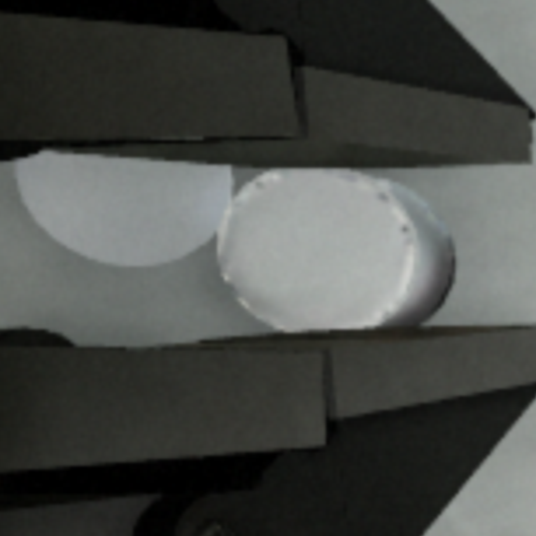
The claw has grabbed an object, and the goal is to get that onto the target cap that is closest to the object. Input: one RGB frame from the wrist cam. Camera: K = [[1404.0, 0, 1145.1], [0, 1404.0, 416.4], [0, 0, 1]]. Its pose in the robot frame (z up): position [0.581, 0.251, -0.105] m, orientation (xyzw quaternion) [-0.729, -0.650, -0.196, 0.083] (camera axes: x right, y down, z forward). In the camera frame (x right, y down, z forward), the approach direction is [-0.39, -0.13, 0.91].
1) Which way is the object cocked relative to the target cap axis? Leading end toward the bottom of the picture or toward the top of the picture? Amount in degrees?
Can't tell exactly from this view: somewhere between 10° up and 24° down. A closer look or another angle would help.
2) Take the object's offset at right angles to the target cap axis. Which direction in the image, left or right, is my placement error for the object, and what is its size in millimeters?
Left, 3.4 mm
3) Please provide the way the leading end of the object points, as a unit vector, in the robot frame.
[-0.01, -0.06, -1.00]
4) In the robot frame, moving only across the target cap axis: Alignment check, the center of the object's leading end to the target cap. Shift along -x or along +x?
+x
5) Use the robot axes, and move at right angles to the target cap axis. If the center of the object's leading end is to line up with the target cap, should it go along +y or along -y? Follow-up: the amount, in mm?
+y, 3.3 mm
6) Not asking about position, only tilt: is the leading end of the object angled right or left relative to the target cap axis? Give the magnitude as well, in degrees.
Unclear from this view: somewhere between 19° left and 11° right. A closer look or another angle would help.
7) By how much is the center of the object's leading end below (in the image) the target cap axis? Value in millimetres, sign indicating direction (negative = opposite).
-1.1
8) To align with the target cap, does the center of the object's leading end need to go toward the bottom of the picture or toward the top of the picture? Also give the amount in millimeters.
down, 1.1 mm
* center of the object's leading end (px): (322, 250)
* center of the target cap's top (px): (363, 258)
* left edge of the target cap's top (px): (266, 260)
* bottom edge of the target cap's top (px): (370, 341)
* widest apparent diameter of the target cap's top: 190 px
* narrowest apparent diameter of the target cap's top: 165 px
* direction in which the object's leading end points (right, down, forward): [-0.45, -0.14, 0.88]
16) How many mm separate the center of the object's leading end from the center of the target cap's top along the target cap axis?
Unclear when looking along the axis: about 0 to 11 mm. A look from the side would help.
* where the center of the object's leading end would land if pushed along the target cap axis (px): (329, 249)
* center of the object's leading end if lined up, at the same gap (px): (357, 260)
